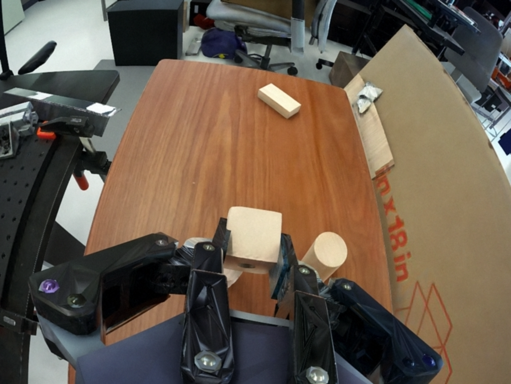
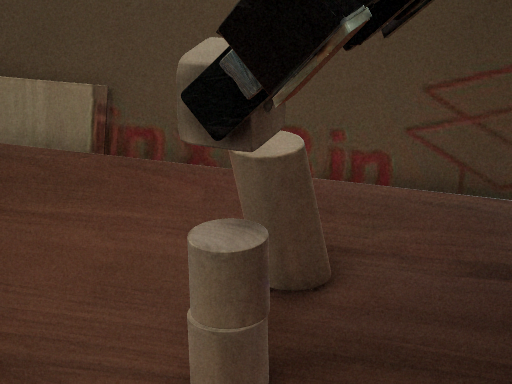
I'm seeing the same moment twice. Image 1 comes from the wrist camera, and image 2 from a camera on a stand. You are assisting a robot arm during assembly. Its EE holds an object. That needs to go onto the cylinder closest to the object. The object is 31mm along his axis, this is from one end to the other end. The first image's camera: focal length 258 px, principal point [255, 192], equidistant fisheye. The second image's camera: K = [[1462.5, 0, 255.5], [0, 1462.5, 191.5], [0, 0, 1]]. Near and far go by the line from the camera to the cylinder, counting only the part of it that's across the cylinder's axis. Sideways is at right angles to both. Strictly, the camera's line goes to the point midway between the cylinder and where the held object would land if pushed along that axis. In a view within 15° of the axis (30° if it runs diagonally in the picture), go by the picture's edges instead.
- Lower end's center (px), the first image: [245, 249]
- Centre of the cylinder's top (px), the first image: [225, 262]
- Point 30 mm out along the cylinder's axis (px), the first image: [229, 250]
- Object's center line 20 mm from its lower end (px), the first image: [250, 238]
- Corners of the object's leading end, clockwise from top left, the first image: [225, 224], [269, 231], [265, 275], [218, 267]
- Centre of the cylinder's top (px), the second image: [227, 234]
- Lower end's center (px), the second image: [231, 135]
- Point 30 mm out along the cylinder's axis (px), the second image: [224, 155]
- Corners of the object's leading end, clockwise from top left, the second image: [176, 143], [212, 117], [286, 126], [252, 154]
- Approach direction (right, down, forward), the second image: [0.03, 0.92, 0.39]
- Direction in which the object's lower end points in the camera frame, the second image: [0.03, 0.92, 0.38]
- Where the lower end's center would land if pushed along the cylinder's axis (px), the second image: [235, 224]
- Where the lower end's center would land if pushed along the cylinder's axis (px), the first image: [238, 262]
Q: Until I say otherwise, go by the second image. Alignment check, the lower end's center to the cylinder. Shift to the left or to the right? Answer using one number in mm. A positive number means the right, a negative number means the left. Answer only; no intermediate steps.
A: -2.7
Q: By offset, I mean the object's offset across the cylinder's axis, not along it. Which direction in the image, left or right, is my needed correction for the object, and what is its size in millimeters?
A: Left, 2.7 mm
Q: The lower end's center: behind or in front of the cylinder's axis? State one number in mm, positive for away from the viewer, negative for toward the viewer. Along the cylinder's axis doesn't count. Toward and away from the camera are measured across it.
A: 8.7
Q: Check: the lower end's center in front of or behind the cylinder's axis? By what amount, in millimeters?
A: 8.7 mm behind
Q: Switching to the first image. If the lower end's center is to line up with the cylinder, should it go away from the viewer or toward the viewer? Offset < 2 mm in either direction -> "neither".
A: Toward
